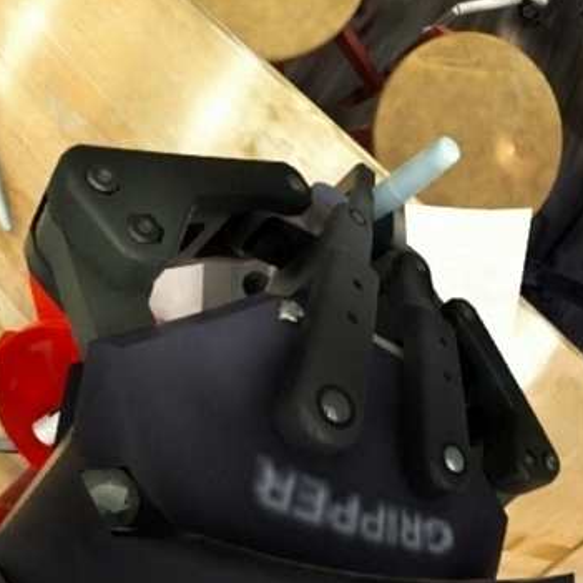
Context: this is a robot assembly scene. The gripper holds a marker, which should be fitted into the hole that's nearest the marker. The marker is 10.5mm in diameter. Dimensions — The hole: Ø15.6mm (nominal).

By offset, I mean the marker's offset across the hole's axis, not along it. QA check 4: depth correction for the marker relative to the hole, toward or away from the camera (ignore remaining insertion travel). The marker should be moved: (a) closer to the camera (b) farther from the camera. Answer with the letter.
b

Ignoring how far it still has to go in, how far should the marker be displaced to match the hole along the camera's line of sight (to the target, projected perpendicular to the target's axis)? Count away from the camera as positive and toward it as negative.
+2.1 mm

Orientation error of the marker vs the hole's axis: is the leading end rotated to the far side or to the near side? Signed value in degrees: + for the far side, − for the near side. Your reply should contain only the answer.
-1

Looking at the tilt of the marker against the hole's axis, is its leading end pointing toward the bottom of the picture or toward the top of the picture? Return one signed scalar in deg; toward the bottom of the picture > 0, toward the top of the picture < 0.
2

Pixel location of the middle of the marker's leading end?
[270, 275]

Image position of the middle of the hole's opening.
[257, 286]

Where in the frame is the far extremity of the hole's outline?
[269, 279]

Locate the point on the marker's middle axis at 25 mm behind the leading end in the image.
[299, 257]

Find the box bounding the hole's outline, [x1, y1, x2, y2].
[242, 270, 271, 301]

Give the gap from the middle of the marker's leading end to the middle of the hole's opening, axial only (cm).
1.89 cm

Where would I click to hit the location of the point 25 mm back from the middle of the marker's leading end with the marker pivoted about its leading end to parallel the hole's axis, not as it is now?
[299, 259]

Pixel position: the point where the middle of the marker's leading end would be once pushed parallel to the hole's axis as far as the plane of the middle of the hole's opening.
[252, 284]

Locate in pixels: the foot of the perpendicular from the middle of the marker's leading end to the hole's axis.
[275, 276]
